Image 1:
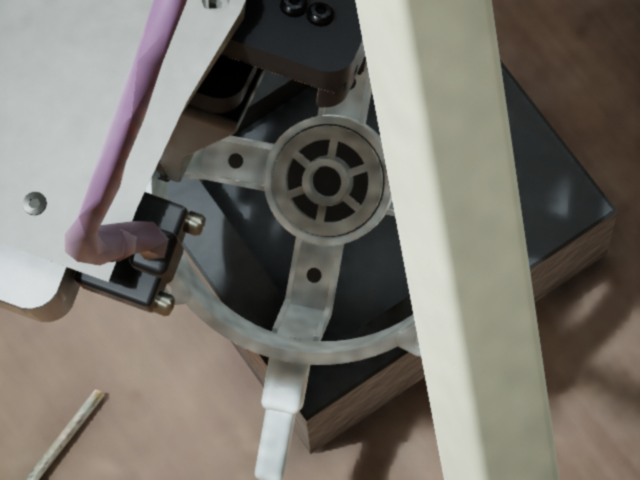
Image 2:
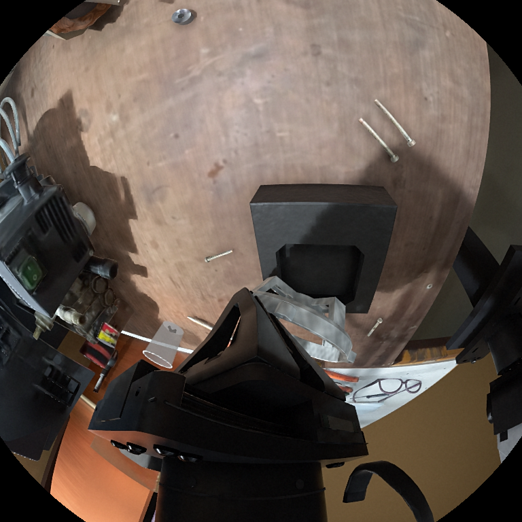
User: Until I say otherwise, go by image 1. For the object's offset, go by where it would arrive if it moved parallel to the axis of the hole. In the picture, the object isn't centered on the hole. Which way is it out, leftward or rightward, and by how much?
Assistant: Leftward, 6.2 mm
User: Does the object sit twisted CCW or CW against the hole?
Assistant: It sits twisted 2° CW.
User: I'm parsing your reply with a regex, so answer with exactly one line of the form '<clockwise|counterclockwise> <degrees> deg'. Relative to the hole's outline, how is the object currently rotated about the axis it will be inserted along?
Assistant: clockwise 2 deg
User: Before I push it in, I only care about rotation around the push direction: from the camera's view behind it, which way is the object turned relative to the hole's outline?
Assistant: Clockwise
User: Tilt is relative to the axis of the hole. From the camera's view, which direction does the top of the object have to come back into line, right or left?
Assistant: Right
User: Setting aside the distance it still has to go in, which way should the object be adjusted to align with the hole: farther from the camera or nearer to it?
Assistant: Farther
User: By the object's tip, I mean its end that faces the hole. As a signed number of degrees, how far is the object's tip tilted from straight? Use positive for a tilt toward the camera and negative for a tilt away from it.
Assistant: -24°
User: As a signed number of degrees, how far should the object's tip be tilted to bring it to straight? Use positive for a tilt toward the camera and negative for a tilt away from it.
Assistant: +24°
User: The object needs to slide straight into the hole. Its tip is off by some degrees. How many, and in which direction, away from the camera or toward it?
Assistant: 24 degrees, away from the camera.
